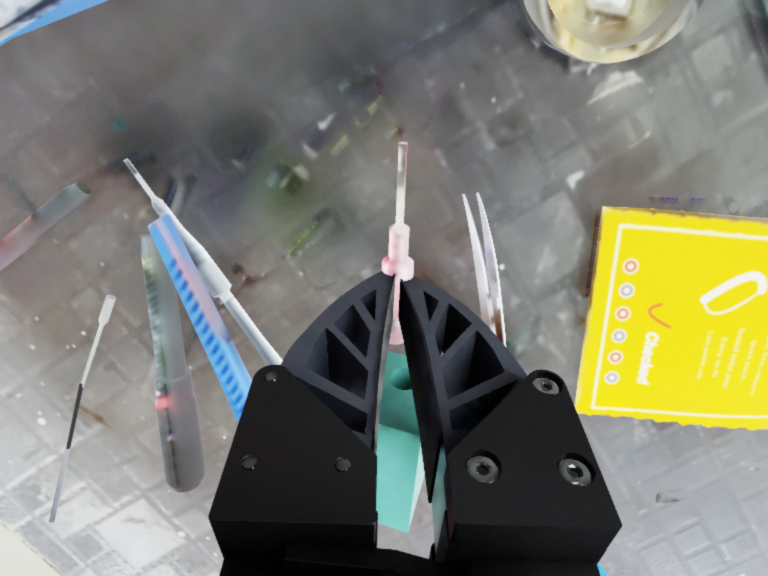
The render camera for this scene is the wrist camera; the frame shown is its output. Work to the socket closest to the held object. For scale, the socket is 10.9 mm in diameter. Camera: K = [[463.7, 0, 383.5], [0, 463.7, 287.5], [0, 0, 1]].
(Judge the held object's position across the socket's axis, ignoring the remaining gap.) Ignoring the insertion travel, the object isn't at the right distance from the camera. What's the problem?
It's too far from the camera.
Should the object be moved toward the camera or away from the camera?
toward the camera
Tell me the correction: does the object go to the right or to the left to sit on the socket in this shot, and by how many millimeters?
To the right, 5 millimeters
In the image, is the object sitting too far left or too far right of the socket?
Left
